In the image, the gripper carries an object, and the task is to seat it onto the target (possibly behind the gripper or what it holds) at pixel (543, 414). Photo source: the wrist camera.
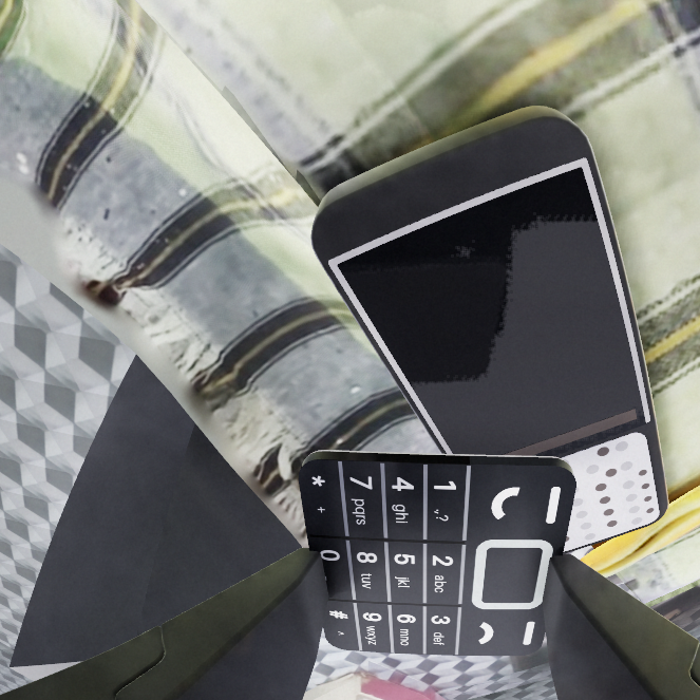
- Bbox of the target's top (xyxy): [291, 102, 673, 571]
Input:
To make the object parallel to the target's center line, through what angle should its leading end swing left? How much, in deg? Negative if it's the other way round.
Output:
+3
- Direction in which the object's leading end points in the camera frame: [0.02, -0.47, 0.88]
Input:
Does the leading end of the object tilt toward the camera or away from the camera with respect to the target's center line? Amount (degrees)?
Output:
15 degrees away
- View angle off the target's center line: 46 degrees
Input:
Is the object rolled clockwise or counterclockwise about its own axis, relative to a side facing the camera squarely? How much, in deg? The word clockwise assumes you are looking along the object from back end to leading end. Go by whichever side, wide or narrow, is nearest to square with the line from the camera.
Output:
1 degree counterclockwise
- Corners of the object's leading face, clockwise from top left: [299, 448], [577, 456], [538, 644], [329, 638]
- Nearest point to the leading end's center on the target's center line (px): [581, 547]
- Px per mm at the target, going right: 4.6
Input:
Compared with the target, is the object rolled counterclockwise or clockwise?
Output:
Clockwise
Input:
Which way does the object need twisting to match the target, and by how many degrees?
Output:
Counterclockwise, 25°
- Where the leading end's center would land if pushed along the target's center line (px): [424, 426]
